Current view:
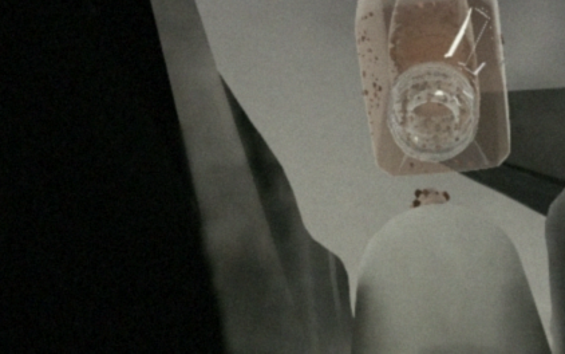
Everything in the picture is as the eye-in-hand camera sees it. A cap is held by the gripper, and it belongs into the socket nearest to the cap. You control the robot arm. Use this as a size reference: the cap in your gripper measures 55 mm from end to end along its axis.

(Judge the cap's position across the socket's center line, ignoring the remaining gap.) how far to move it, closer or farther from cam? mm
closer, 1.7 mm

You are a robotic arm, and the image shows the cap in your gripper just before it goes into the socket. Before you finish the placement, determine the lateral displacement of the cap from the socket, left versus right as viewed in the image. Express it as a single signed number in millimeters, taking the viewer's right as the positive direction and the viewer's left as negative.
+0.6 mm

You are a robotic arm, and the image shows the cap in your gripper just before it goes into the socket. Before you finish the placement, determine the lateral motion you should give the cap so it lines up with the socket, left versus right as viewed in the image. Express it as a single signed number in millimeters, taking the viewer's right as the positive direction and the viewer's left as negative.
-0.6 mm

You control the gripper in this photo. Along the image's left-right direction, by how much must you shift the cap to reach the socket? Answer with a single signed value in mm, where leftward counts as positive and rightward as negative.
+0.6 mm

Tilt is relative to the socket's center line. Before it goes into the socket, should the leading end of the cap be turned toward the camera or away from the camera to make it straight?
toward

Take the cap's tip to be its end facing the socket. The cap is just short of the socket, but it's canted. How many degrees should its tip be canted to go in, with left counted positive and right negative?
-3.3°
